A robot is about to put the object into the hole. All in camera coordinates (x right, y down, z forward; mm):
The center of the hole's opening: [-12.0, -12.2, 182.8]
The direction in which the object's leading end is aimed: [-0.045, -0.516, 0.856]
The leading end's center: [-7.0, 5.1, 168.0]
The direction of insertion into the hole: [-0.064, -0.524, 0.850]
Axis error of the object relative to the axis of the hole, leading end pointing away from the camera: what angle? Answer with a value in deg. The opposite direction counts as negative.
1
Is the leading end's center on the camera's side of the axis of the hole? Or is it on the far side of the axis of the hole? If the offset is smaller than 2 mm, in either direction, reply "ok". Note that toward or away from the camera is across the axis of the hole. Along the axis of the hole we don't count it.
far side
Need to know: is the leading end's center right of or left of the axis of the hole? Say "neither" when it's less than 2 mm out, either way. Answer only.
right
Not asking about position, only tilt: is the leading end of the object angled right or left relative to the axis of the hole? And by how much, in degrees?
right, 1°
